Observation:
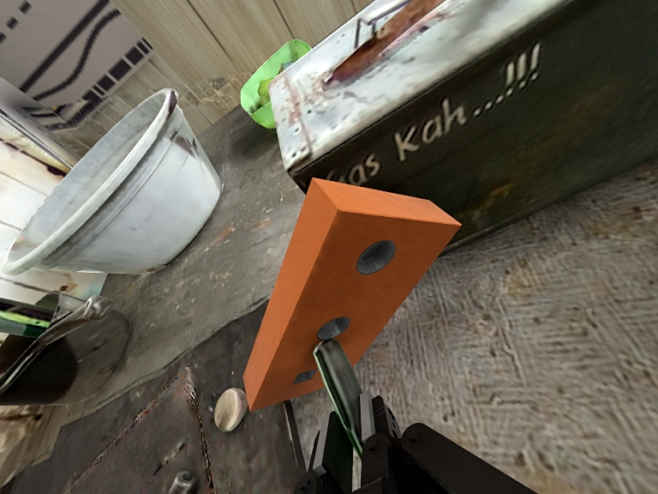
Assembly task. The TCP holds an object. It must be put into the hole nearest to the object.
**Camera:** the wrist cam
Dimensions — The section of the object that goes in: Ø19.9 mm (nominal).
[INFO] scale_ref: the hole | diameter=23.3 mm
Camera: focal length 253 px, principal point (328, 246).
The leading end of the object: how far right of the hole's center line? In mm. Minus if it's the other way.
-10.3

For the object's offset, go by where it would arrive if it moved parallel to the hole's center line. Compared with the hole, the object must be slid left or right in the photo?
Right

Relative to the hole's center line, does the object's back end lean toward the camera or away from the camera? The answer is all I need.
Away

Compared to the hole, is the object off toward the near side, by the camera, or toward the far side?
Toward the far side, 4.9 mm.

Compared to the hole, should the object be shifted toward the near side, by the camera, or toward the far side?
Toward the near side, 4.9 mm.
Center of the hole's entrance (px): (333, 328)
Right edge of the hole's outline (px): (349, 320)
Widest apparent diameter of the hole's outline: 35 px
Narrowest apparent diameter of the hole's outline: 15 px
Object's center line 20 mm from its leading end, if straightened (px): (336, 370)
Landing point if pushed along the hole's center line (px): (322, 338)
